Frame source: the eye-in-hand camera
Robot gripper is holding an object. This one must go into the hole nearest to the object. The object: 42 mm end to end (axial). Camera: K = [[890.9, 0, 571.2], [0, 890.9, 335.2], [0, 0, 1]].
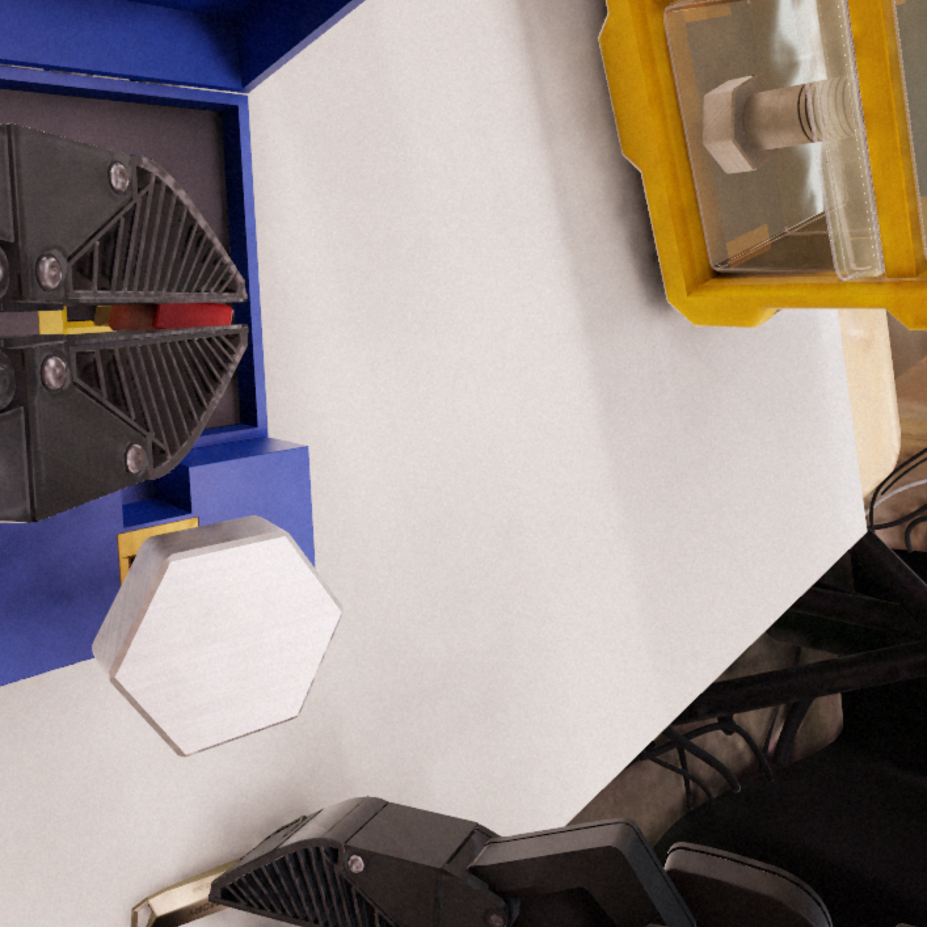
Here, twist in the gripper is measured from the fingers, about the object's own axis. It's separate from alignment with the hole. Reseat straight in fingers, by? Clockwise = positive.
-12°

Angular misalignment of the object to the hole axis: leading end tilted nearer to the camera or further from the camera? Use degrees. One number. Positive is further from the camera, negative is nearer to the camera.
-1

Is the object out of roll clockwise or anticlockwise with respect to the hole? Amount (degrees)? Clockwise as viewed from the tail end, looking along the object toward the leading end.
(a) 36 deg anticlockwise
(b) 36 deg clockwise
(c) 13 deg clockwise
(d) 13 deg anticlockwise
c

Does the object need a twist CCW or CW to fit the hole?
It needs a 13° twist CCW.

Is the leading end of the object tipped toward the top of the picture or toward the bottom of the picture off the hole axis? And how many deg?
Down, 1 deg
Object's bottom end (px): (120, 319)
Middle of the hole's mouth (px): (96, 308)
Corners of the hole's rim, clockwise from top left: (62, 294), (126, 292), (129, 322), (65, 326)
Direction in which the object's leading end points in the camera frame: [-0.72, -0.01, 0.70]
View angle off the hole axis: 17 deg
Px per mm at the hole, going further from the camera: 4.4
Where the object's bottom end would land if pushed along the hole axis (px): (97, 318)
